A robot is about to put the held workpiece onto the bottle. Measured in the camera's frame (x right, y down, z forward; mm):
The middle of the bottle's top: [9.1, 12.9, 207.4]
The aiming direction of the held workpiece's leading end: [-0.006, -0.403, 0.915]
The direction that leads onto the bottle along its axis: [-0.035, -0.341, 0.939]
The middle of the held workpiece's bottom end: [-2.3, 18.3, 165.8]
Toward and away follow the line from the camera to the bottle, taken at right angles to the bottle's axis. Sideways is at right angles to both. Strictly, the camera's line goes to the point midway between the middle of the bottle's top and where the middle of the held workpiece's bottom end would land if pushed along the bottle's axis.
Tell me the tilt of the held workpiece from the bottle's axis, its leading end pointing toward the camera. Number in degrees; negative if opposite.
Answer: +4
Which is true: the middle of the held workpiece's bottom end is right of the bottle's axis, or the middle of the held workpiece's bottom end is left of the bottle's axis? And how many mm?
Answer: Left, 11.6 mm
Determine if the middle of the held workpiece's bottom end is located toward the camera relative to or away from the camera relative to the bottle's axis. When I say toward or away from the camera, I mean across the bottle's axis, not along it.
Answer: Toward
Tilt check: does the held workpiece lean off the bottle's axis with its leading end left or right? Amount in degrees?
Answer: Right, 2°
